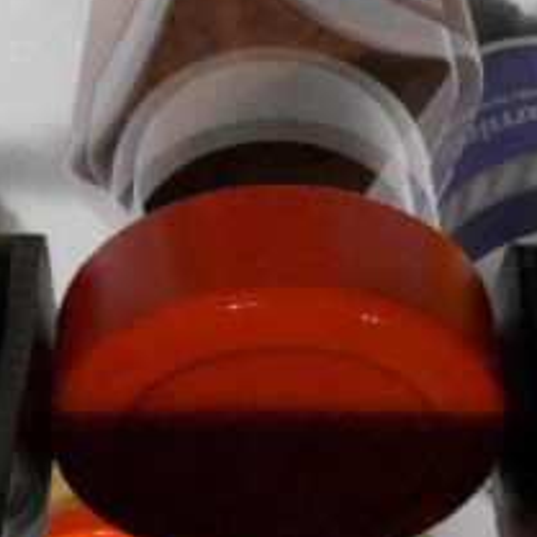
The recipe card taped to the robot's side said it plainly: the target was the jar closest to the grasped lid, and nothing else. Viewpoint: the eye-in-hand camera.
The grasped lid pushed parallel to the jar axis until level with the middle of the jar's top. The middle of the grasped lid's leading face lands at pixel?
[273, 244]
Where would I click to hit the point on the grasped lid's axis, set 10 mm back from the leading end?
[277, 421]
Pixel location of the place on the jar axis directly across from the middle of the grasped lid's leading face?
[276, 364]
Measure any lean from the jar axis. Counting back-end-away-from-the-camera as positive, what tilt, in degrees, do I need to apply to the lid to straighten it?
-7.3 degrees
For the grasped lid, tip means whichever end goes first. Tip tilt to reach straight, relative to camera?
7.3° away from the camera.
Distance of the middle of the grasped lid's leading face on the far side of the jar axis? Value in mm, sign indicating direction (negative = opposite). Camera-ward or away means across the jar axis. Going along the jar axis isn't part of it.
-3.0
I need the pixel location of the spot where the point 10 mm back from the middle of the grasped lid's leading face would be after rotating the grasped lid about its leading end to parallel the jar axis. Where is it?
[277, 412]
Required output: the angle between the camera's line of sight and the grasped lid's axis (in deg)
49.5°
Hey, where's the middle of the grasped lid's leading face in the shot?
[275, 342]
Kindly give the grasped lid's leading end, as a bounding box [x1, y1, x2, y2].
[56, 183, 493, 467]
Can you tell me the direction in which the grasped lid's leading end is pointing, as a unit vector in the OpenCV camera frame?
[-0.03, -0.75, 0.66]
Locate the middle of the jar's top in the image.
[273, 264]
